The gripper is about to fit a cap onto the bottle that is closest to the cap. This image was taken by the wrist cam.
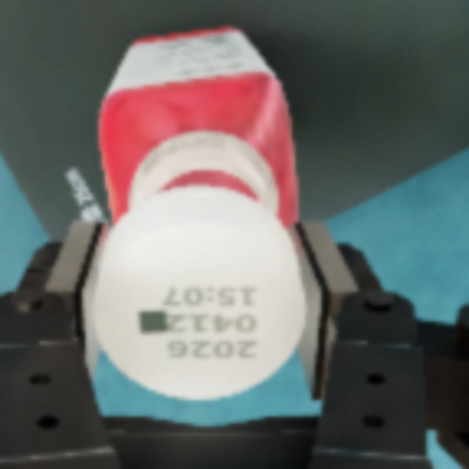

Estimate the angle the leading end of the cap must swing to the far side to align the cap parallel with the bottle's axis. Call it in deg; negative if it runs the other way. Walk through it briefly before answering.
If it were straight, the cap would be seen about 25° from end-on
It's seen about 31° from end-on
Its tail end leans 31 - 25 = 6° to the far side, so its leading end points to the near side
Answer: 6
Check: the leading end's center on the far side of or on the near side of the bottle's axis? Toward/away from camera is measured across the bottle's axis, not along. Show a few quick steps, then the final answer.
Leading end at (198, 274), bottle at (206, 226)
Gap along the axis ≈ 34.4 mm
Pushed straight on, it lands at (195, 216)
Its miss has a component of 11.5 px to the near side
Scale that way ≈ 3.77 px/mm
Offset = 11.5 / 3.77 = 3.1 mm
Answer: near side
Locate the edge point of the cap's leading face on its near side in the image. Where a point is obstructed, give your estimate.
(192, 185)
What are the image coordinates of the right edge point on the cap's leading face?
(297, 268)
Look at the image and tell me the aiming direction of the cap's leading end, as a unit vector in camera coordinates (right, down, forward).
[0.00, -0.30, 0.95]
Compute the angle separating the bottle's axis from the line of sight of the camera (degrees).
21
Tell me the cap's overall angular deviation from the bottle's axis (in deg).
6
